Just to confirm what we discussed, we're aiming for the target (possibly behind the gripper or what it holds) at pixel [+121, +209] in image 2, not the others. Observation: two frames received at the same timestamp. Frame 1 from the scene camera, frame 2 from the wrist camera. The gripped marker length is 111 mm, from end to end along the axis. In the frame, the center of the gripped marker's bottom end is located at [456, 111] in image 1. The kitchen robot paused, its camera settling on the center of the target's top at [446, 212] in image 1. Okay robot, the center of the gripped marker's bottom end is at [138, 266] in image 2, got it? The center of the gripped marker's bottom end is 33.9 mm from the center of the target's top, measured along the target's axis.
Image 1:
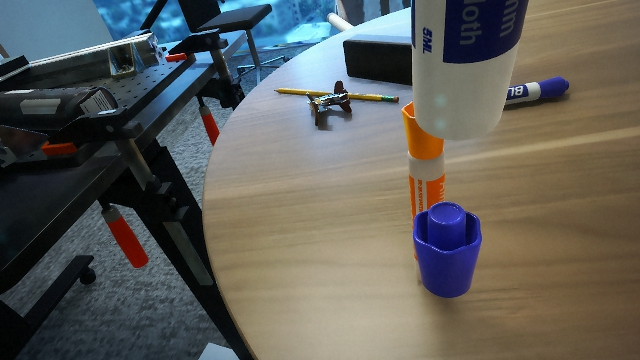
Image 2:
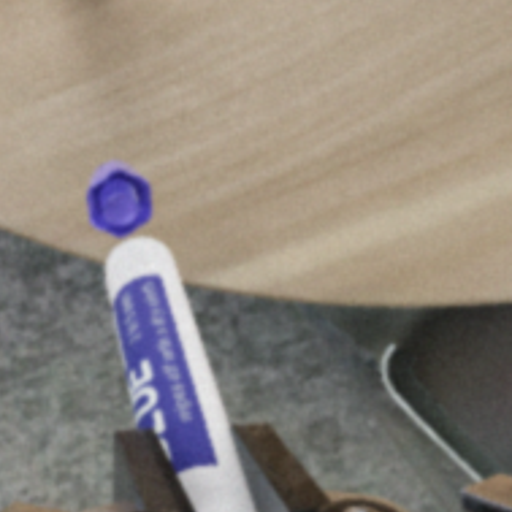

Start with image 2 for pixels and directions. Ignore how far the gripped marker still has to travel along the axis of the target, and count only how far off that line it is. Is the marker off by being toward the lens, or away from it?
Away from the lens, 6 mm.
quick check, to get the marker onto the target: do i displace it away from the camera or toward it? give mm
toward the camera, 6 mm
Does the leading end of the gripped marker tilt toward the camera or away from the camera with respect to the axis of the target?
Toward
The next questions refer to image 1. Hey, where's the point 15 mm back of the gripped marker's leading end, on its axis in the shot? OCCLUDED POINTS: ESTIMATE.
[462, 46]
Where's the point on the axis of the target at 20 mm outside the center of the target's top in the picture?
[447, 152]
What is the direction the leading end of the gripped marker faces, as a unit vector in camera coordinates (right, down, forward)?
[0.21, 0.62, 0.75]
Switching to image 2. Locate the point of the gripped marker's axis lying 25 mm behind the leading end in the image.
[154, 324]
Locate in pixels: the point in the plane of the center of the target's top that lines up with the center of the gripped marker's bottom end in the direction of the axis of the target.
[128, 228]
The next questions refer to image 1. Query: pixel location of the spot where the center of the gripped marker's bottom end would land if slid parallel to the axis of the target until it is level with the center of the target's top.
[453, 227]
